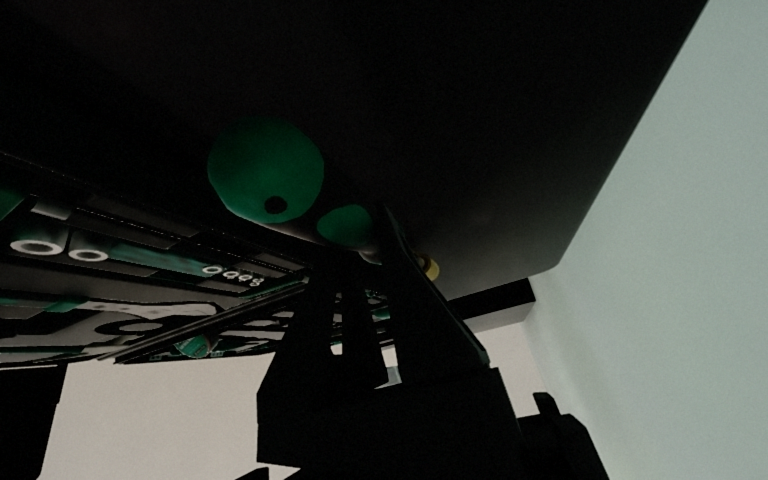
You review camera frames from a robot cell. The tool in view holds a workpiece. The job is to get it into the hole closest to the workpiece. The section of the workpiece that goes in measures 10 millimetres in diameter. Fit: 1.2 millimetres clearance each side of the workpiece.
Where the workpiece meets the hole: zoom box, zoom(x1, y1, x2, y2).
zoom(370, 220, 470, 320)
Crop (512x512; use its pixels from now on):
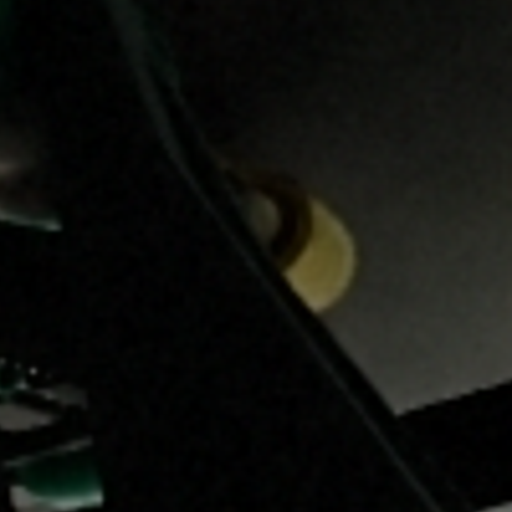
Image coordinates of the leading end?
x=251, y=221
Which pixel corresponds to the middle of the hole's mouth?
x=256, y=224
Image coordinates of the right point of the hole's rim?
x=290, y=220
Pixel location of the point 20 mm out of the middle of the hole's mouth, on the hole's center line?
x=222, y=197
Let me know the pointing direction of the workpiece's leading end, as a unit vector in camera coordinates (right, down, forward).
[0.32, 0.20, 0.93]
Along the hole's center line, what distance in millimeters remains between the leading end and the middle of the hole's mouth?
Unclear from this far: probably 0 to 13 mm. A closer look would settle it.
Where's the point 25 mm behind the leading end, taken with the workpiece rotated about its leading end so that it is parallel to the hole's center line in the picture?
x=206, y=186
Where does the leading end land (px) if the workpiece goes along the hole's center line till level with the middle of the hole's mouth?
x=262, y=230
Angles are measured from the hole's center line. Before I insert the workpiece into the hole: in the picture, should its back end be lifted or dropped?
Lifted
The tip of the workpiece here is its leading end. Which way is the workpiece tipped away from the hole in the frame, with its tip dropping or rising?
rising
